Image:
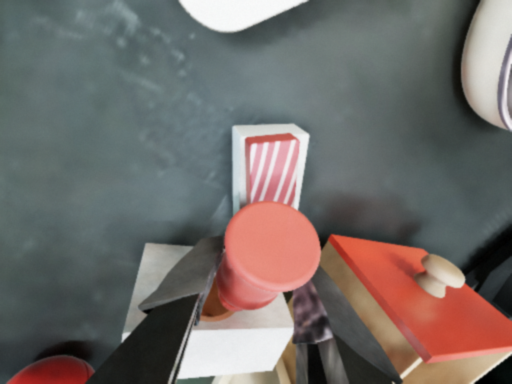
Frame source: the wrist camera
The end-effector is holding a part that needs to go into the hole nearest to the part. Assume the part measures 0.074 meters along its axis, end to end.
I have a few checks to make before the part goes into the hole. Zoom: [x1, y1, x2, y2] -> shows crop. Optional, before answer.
[120, 90, 390, 360]
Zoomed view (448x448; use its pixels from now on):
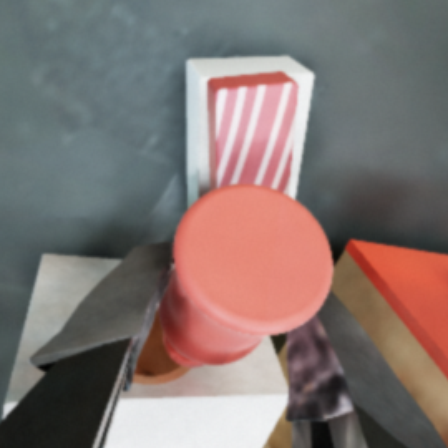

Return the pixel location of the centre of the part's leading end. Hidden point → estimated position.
(192, 335)

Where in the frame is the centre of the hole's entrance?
(149, 336)

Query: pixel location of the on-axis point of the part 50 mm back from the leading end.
(229, 287)

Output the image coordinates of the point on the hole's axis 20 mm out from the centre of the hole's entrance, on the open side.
(161, 293)

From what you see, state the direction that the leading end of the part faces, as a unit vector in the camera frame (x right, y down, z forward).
[-0.24, 0.55, 0.80]

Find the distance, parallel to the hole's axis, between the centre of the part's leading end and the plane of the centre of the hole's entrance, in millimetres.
5.8 mm

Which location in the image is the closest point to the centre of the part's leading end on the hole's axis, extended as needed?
(152, 324)

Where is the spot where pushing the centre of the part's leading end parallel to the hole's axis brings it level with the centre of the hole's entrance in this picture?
(188, 347)

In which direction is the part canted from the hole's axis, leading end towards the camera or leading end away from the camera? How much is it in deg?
Away, 27.9°

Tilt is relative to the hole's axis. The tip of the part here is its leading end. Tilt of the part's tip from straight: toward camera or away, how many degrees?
Away, 27.9°
